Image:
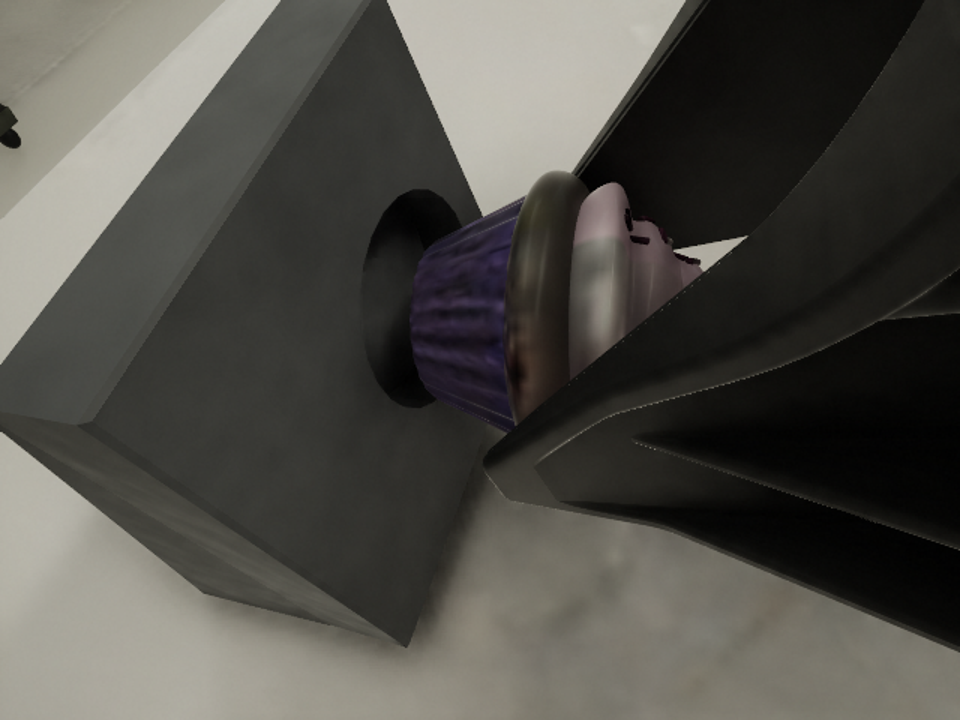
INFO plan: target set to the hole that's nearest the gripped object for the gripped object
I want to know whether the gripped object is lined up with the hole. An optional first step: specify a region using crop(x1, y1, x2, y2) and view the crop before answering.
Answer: crop(270, 0, 780, 510)
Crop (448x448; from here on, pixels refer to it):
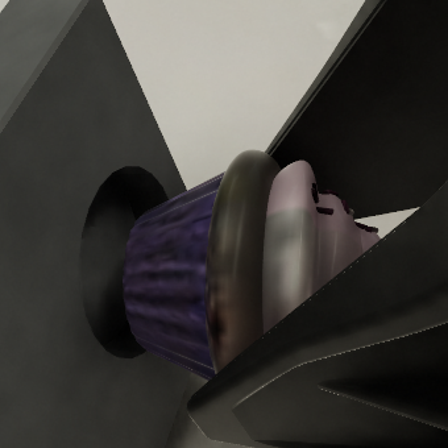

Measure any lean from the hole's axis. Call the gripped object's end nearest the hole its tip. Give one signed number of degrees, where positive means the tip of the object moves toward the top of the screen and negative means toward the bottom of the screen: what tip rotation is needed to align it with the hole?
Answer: 3

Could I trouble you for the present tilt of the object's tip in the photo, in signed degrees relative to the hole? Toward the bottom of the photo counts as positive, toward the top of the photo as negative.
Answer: +3°

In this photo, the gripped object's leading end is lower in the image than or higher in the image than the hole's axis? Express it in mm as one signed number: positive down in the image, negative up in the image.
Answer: 3.7

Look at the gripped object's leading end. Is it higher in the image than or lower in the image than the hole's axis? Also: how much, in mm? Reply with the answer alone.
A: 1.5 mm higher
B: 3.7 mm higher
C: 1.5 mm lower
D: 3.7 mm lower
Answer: D

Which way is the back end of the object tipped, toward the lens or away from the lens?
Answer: Away from the lens

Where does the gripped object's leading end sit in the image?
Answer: (145, 281)

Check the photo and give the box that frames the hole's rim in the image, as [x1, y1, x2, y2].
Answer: [78, 165, 179, 358]

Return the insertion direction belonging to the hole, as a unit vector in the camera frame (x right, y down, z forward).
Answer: [-0.89, -0.08, 0.44]

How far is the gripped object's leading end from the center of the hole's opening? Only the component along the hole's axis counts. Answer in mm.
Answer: 2.4 mm

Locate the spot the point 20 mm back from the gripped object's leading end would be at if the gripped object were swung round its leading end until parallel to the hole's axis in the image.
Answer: (231, 286)

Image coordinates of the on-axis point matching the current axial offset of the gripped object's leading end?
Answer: (145, 264)

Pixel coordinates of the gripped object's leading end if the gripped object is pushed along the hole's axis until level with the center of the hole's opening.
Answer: (136, 281)
